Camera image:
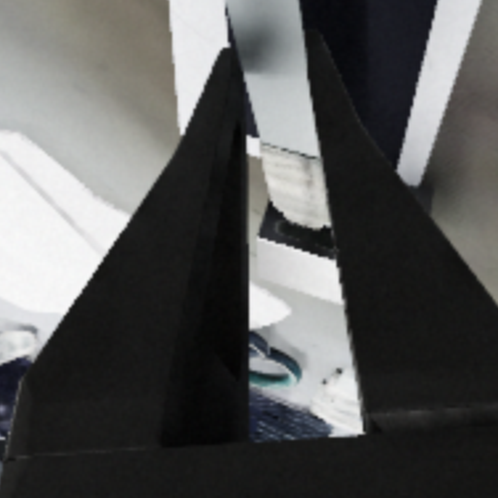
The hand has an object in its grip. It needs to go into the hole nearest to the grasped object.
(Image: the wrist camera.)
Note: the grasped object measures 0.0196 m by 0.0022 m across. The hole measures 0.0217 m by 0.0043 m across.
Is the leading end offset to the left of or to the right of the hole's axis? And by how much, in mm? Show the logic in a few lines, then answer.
Leading end at [304, 222], hole at [309, 235]
Gap along the axis ≈ 9.1 mm
Pushed straight in, it lands at [303, 235]
Its miss has a component of 6.0 px to the left
Scale that way ≈ 3.08 px/mm
Offset = 6.0 / 3.08 = 1.9 mm
Final answer: 1.9 mm left
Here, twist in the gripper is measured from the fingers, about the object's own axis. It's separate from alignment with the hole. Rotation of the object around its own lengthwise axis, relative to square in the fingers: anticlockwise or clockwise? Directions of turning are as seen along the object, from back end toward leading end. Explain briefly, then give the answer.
Across its leading end, its midline runs from [287, 217] to [322, 228]
Square in the fingers, that would run from [286, 224] to [323, 221]
So it's rolled about 23° clockwise
Final answer: Clockwise
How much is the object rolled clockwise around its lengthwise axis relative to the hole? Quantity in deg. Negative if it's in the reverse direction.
+3
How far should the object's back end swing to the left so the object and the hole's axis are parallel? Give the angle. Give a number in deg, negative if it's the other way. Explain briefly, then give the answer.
Leading end at [304, 222]
50 mm back along its center line: [287, 136]
If it were straight, that would be at [309, 136]
The difference has a component of 21.6 px to the left
At about 3.79 px/mm, that's 21.6 / 3.79 = 5.7 mm
Its back end leans asin(5.7 / 50) = 7° that way, so its leading end points to the right
Final answer: -7
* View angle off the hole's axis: 24°
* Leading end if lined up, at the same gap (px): [310, 223]
